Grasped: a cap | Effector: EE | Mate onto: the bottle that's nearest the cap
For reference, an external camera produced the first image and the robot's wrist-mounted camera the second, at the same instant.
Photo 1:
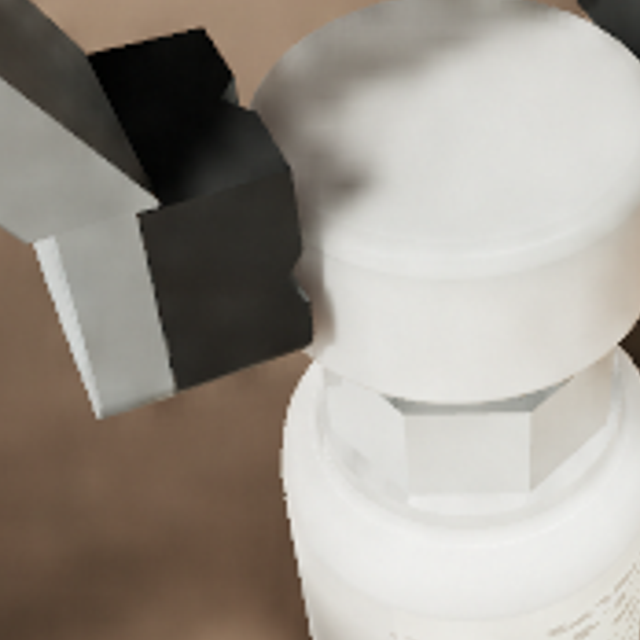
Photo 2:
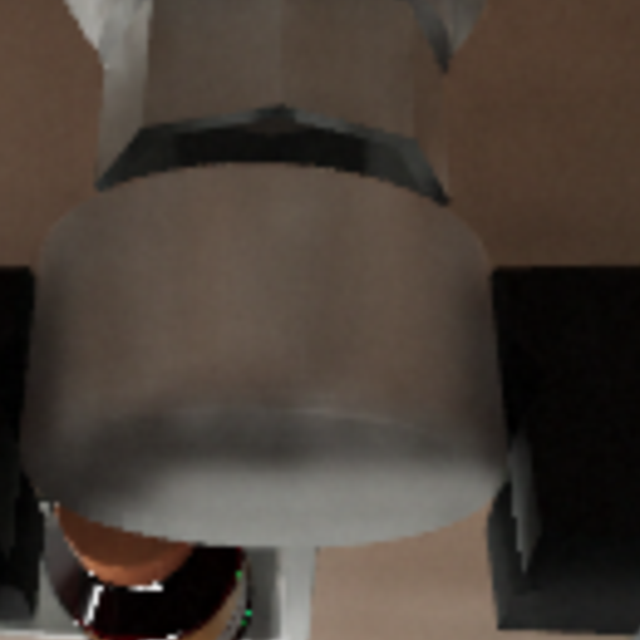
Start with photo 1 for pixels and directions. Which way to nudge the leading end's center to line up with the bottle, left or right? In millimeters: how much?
right, 0.4 mm
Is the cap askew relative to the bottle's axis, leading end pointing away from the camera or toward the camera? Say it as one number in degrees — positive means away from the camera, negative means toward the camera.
-2
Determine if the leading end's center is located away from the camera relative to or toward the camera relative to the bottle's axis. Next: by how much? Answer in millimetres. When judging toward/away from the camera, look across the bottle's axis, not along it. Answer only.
toward, 0.5 mm
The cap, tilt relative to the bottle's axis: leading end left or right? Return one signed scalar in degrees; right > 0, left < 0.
0
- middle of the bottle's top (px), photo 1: (467, 297)
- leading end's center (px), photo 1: (461, 253)
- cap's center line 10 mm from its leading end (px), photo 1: (457, 154)
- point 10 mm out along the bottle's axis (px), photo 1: (464, 208)
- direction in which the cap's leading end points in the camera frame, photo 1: [-0.01, 0.73, 0.69]
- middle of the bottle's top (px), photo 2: (270, 194)
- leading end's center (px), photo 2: (261, 271)
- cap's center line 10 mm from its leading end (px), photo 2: (260, 418)
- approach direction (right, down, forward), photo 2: [0.06, -0.84, 0.54]
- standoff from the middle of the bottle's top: 5.6 mm
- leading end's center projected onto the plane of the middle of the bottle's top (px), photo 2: (263, 195)
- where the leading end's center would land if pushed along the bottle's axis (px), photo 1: (462, 301)
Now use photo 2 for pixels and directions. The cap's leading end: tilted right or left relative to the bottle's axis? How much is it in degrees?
left, 1 degree
